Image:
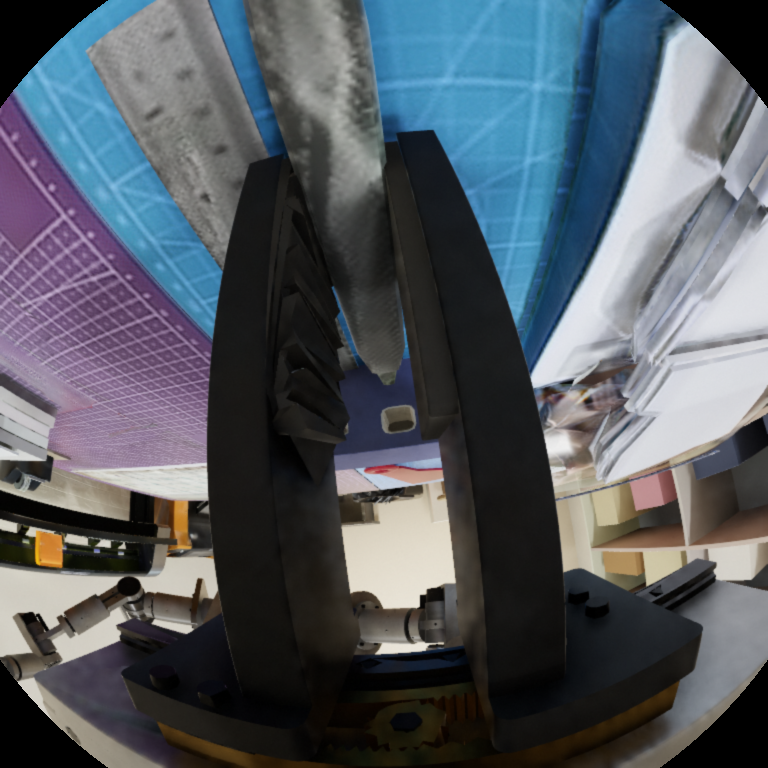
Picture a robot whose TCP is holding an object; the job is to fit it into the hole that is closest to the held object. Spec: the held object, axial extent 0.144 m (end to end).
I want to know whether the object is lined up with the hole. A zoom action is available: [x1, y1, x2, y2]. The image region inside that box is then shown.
[350, 320, 510, 480]
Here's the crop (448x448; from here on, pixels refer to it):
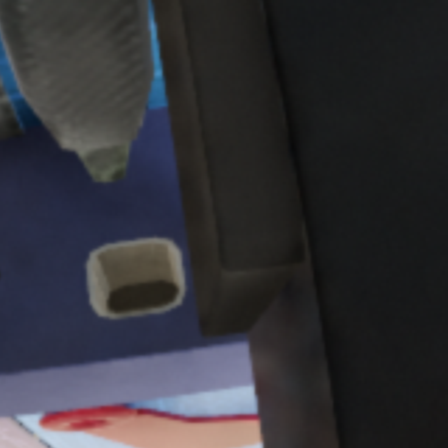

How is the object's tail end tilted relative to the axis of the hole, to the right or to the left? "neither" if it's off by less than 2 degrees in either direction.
neither

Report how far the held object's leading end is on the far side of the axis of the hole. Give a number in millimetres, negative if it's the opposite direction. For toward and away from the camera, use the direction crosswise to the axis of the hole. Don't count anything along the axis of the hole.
8.3

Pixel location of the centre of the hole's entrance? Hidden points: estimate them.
[135, 277]

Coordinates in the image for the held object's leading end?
[109, 179]

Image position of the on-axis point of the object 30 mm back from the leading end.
[82, 59]

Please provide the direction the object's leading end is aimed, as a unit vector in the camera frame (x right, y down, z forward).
[0.11, 0.41, 0.91]

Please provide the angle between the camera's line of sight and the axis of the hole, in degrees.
19 degrees

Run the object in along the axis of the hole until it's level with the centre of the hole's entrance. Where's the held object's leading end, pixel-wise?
[123, 226]

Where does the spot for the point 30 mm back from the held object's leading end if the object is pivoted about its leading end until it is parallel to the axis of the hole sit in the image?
[74, 56]

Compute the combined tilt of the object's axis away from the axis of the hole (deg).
2 degrees
